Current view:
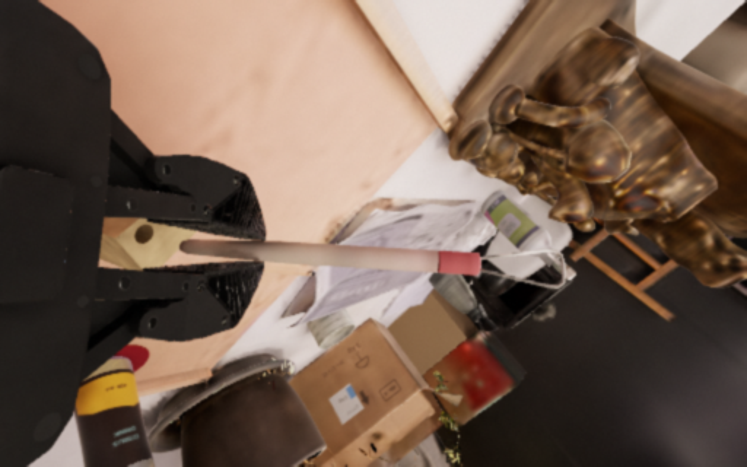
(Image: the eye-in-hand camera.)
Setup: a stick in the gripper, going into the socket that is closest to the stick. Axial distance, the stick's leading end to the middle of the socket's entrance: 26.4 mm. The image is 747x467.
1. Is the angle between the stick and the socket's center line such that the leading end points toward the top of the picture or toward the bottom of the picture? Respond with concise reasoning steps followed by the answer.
Leading end at [182, 246]
50 mm back along its center line: [266, 251]
If it were straight, that would be at [255, 271]
The difference has a component of 23.1 px toward the top of the picture
At about 1.82 px/mm, that's 23.1 / 1.82 = 12.7 mm
Its back end leans asin(12.7 / 50) = 15° that way, so its leading end points toward the bottom of the picture
So: Down
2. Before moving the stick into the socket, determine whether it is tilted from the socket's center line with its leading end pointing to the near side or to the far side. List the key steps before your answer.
If it were straight, the stick would be seen about 48° from end-on
It's seen about 56° from end-on
Its back end leans 56 - 48 = 8° to the far side, so its leading end points to the near side
So: Near side
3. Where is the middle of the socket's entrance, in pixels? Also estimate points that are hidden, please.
[144, 234]
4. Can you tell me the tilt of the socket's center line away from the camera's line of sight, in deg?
43°
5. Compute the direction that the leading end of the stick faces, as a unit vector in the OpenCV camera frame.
[-1.00, -0.05, 0.07]
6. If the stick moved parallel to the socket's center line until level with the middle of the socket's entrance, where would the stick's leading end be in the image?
[148, 234]
